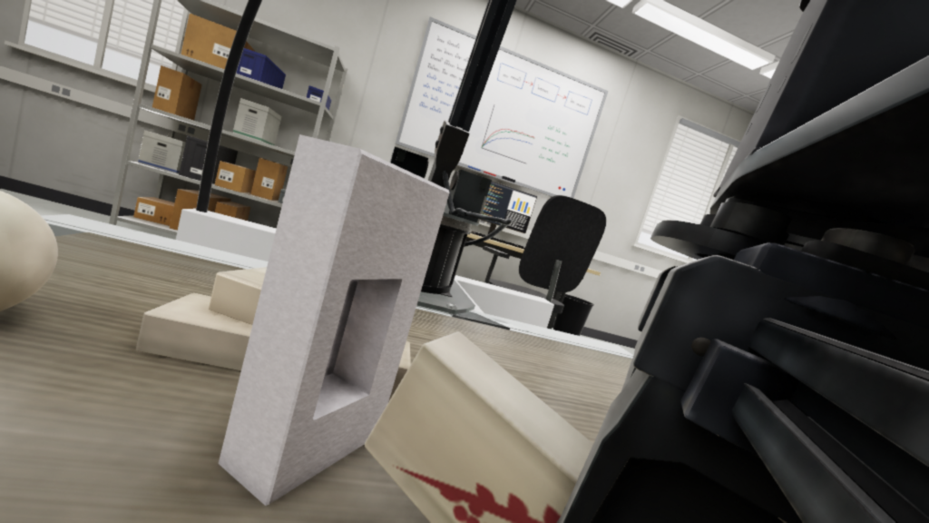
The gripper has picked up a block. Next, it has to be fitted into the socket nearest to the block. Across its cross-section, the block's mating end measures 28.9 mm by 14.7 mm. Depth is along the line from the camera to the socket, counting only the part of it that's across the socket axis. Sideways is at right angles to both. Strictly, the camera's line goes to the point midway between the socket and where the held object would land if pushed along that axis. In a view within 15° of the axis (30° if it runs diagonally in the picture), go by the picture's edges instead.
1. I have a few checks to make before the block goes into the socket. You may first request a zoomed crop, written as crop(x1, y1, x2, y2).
crop(190, 123, 590, 523)
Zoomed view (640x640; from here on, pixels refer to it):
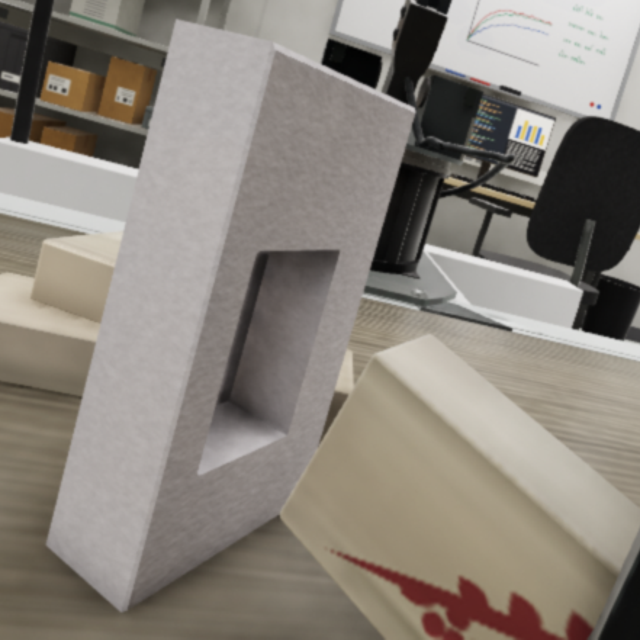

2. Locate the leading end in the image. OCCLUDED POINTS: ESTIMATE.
(354, 420)

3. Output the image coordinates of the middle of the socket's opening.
(274, 354)

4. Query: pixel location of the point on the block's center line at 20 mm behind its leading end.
(462, 527)

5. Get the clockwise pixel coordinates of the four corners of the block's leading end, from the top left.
(373, 351), (429, 331), (340, 475), (275, 516)

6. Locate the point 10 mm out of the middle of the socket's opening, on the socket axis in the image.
(324, 380)

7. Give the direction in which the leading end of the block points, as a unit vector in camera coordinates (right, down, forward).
[-0.74, -0.55, 0.38]

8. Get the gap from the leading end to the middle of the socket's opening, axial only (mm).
18.3

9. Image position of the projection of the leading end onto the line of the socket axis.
(368, 403)

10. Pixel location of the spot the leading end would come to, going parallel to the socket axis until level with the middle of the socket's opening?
(259, 368)

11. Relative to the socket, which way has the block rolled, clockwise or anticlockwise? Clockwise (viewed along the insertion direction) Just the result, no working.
anticlockwise

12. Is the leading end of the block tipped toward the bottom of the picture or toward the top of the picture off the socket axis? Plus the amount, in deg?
15° up

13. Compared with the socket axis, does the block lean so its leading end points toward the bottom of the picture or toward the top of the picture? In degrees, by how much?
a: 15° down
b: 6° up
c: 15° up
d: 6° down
c

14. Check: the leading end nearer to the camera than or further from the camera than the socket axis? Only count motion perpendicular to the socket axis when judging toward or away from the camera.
nearer

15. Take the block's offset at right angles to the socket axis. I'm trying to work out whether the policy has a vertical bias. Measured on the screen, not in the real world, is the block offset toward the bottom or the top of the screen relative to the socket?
Bottom

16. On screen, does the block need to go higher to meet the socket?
Yes

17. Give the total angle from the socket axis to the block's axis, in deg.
16
